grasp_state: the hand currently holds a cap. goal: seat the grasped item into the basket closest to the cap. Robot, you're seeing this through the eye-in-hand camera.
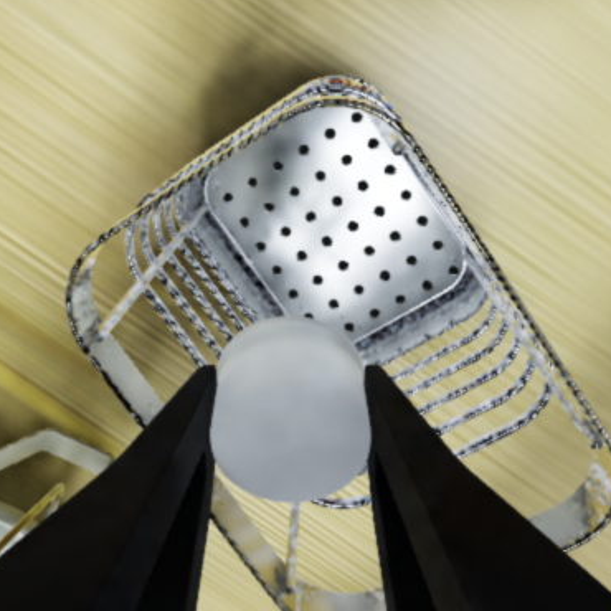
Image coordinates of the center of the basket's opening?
x=336, y=313
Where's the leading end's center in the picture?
x=290, y=374
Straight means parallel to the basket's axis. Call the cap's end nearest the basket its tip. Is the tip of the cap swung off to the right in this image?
No.
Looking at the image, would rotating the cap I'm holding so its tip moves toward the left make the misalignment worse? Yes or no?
Yes
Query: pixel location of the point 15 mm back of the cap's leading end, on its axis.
x=290, y=435
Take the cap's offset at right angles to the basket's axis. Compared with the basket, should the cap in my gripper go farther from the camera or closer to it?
It should go closer to the camera.
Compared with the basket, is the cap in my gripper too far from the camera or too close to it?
It's too far from the camera.
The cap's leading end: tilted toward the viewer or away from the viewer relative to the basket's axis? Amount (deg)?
toward, 9°
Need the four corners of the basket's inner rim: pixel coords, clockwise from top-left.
x=105, y=233, x=354, y=64, x=573, y=396, x=321, y=523
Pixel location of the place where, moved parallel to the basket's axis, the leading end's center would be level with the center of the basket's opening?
x=296, y=327
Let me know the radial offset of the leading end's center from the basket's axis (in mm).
11 mm
